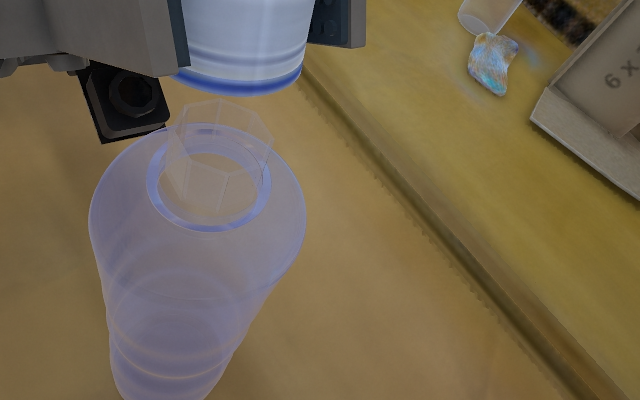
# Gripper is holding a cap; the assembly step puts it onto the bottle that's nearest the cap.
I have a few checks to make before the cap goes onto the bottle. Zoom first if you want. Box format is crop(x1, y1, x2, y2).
crop(80, 0, 340, 260)
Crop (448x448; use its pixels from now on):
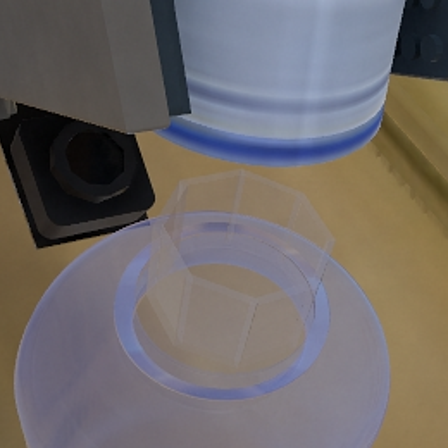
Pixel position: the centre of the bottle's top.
(249, 232)
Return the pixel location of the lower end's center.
(253, 92)
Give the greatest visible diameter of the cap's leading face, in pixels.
271
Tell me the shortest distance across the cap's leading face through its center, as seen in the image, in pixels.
131
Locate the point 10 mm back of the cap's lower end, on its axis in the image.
(259, 17)
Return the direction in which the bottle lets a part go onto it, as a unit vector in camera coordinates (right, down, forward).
[-0.33, 0.55, 0.77]
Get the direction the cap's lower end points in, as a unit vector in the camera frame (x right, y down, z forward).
[-0.23, 0.68, 0.69]
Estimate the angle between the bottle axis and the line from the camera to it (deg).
43
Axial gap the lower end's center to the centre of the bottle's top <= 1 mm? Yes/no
No
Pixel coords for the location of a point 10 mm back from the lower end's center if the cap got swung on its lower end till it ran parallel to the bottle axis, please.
(267, 25)
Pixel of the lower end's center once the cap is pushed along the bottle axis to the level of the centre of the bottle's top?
(225, 227)
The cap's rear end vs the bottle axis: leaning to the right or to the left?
Left
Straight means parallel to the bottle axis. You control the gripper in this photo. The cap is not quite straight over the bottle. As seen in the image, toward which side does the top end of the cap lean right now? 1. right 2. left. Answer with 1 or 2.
2
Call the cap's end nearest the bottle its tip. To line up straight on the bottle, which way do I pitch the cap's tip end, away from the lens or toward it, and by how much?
Away from the lens, 8°
